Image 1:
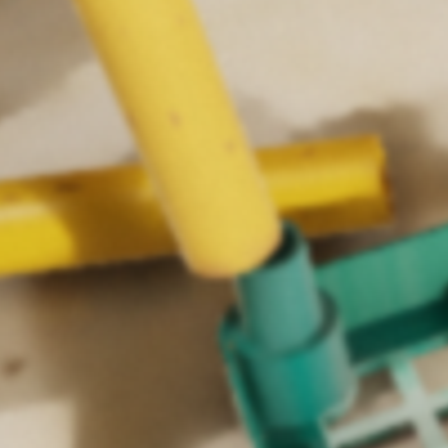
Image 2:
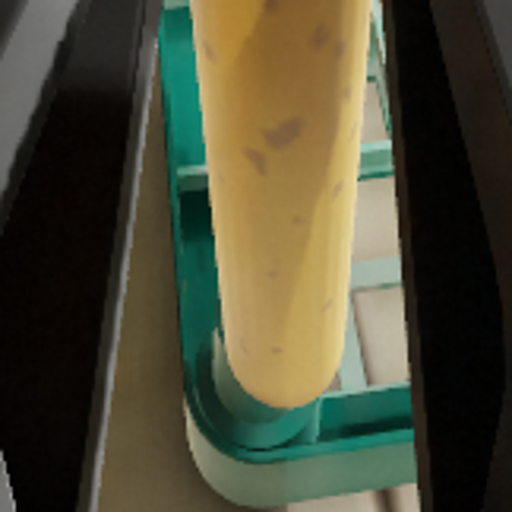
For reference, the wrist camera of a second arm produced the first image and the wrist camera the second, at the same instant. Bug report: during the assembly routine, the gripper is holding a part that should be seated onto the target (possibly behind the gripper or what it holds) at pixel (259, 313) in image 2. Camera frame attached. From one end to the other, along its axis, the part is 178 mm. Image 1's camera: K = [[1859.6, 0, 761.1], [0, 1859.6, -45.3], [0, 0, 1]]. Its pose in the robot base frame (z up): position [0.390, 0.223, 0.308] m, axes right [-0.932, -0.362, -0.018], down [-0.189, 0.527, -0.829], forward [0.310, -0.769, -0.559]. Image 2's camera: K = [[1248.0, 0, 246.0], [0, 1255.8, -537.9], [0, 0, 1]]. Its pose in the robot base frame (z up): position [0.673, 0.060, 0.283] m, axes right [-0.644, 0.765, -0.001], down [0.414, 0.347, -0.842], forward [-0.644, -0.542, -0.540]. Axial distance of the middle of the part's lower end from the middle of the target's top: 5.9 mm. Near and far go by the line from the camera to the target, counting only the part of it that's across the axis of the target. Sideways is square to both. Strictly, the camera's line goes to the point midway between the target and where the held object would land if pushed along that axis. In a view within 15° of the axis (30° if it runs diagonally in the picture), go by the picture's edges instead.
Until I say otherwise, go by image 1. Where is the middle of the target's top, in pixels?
(266, 244)
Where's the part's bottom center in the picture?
(233, 243)
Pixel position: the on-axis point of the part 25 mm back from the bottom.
(195, 150)
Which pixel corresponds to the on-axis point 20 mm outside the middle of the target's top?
(249, 170)
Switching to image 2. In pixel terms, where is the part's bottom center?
(284, 336)
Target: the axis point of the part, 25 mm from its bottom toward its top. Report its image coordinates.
(283, 281)
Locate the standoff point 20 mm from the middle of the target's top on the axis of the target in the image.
(259, 254)
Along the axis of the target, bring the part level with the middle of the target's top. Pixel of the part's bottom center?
(283, 352)
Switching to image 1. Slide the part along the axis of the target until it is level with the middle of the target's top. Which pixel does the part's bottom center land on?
(238, 264)
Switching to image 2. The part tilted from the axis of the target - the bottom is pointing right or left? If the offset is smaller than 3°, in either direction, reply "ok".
ok
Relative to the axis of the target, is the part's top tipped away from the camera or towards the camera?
towards
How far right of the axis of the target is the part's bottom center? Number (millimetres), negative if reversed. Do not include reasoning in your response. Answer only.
4.4
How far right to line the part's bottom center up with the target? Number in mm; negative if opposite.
-4.4
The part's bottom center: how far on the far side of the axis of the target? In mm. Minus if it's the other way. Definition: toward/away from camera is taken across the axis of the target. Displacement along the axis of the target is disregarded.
-5.8
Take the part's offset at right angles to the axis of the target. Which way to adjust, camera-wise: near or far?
Far.
